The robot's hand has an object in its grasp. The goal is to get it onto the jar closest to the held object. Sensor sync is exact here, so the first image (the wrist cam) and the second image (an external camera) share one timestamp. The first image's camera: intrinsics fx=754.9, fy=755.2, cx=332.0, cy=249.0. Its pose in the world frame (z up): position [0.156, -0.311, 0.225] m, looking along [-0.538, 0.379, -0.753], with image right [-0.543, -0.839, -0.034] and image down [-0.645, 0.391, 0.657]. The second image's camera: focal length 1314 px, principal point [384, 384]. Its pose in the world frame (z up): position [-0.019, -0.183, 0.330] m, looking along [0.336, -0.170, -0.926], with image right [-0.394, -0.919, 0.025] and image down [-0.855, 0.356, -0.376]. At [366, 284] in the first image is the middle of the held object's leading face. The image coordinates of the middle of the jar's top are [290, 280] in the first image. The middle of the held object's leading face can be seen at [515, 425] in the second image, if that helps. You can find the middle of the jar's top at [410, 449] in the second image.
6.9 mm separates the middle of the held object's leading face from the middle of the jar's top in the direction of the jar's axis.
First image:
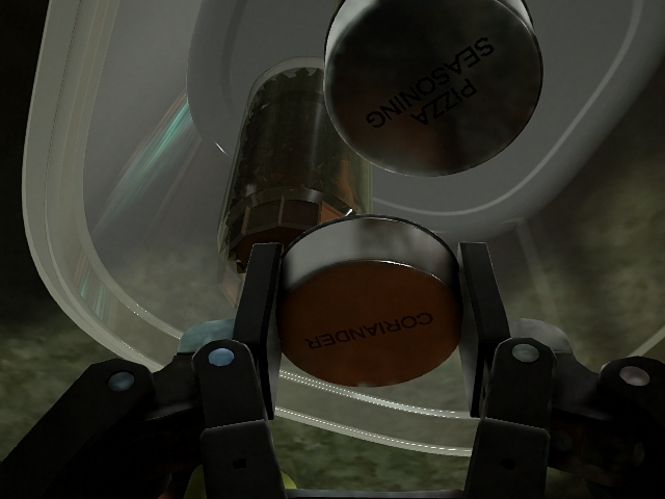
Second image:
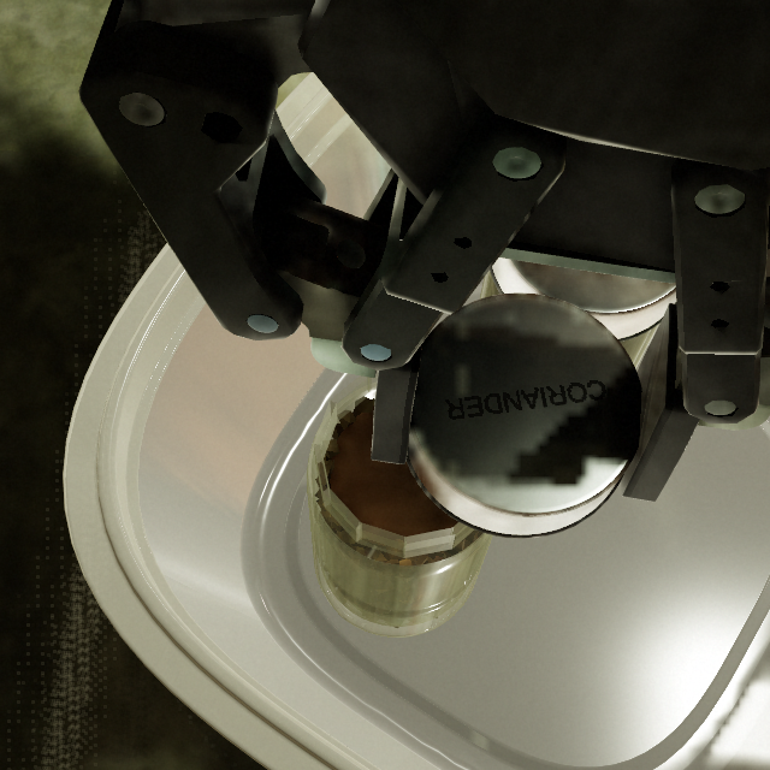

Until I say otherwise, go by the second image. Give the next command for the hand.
Shift the object 19 mm left and 7 mm to the near side. Then slide it straight on.

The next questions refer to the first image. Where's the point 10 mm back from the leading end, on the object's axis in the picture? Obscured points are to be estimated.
[367, 315]

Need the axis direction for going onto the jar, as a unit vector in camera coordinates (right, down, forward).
[0.03, -0.66, 0.75]

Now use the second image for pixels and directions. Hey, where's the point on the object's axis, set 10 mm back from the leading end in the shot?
[522, 407]

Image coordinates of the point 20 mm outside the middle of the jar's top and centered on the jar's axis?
[415, 412]

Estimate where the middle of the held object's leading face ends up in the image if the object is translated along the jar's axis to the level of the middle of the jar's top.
[511, 438]

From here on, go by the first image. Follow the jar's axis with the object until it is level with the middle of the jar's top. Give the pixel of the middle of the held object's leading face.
[366, 265]
